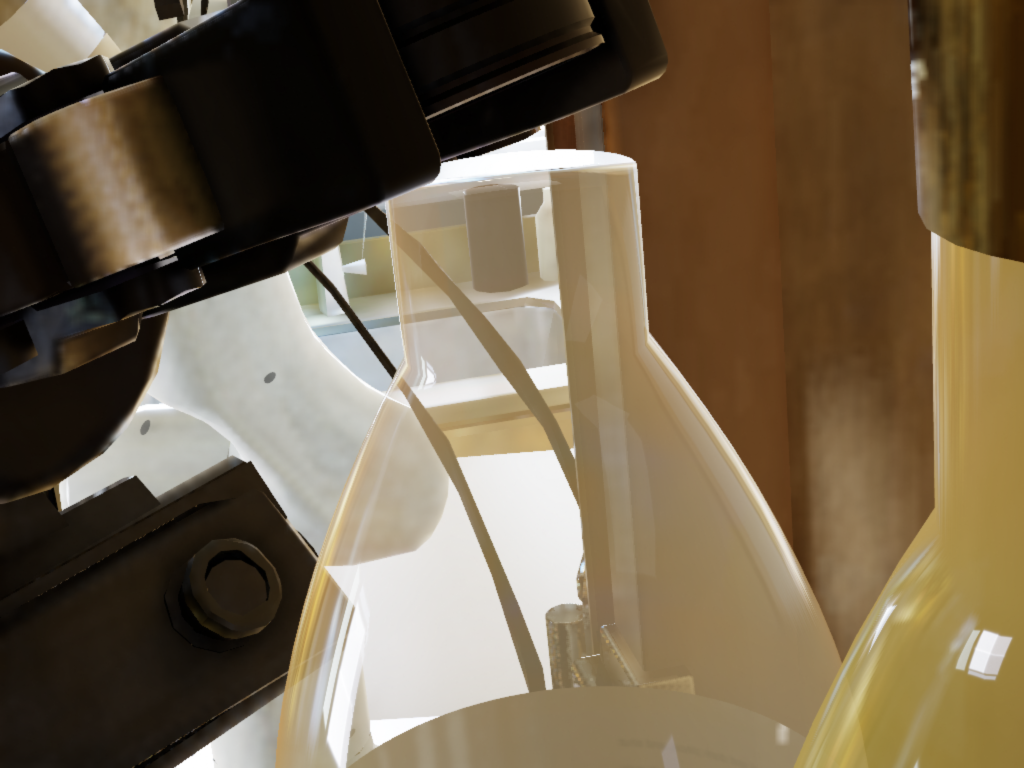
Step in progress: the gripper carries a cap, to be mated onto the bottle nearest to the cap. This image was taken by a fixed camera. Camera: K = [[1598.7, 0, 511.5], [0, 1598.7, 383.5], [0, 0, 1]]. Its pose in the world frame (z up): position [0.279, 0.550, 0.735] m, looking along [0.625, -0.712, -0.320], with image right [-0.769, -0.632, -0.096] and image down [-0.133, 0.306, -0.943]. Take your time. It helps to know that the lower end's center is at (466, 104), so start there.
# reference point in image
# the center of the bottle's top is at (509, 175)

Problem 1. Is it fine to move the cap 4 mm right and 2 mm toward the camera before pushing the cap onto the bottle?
No. Swing the cap's back end 17° right and 9° toward the camera, pivoting on its lower end. Then make that move, and guide it straight on.

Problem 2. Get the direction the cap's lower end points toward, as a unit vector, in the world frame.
[-0.33, -0.08, -0.94]

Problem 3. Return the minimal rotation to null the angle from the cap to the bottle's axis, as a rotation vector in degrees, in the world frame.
[5, -19, 0]

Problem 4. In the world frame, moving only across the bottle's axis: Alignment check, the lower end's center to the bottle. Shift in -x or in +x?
-x
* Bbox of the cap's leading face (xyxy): [327, 44, 604, 164]
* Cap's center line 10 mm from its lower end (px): (425, 9)
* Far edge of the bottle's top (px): (506, 152)
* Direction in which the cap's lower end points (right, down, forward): [0.39, 0.91, 0.15]
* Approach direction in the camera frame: [0.10, 0.94, 0.32]
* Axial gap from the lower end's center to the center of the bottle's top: 7 mm
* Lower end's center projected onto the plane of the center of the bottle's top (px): (473, 175)
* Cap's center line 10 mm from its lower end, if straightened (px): (455, 1)
